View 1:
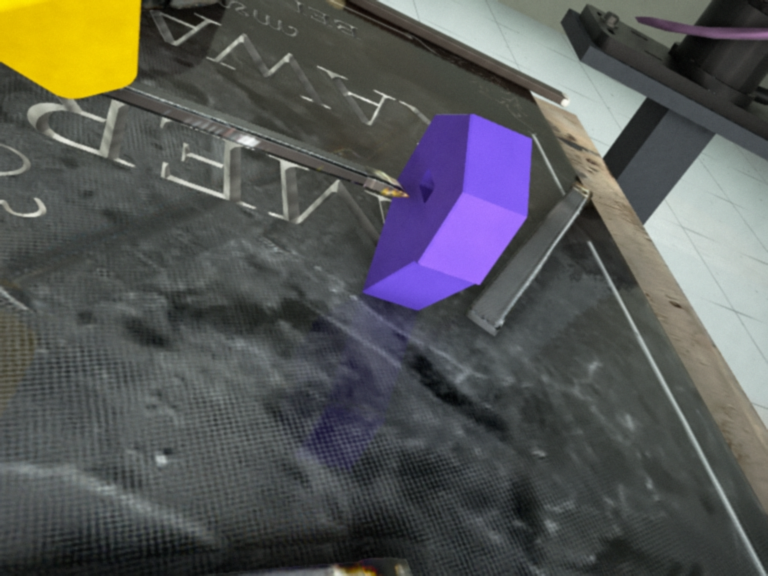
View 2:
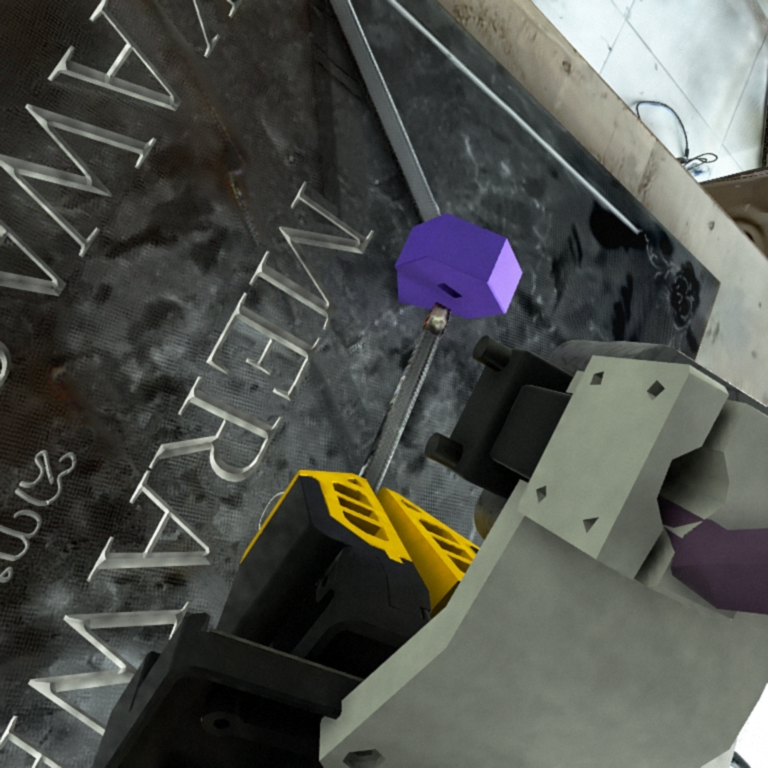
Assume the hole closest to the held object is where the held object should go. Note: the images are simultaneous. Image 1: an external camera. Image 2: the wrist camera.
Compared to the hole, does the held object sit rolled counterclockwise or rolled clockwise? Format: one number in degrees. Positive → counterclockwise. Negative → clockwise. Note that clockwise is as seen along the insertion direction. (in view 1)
10
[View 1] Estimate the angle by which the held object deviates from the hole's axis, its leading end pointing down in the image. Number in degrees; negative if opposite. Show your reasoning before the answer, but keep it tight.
Leading end at (405, 191)
50 mm back along its center line: (198, 116)
If it were straight, that would be at (199, 113)
The difference has a component of 2.7 px down in the image
At about 4.77 px/mm, that's 2.7 / 4.77 = 0.6 mm
Its tail end leans asin(0.6 / 50) = 1° that way, so its leading end points up in the image
Answer: -1
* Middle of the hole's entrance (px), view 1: (426, 185)
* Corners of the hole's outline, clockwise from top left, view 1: (429, 167), (435, 187), (424, 204), (418, 184)
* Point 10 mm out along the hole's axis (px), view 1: (389, 171)
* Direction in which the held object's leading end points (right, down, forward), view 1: [0.88, 0.27, 0.38]
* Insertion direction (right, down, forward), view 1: [0.88, 0.29, 0.37]
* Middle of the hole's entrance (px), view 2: (449, 290)
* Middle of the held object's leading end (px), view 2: (443, 305)
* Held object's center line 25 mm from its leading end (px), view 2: (416, 370)
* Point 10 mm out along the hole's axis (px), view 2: (438, 316)
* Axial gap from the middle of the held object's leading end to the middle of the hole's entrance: 4.6 mm
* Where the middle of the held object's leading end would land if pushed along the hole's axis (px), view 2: (448, 294)
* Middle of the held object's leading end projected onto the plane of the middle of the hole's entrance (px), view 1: (422, 198)
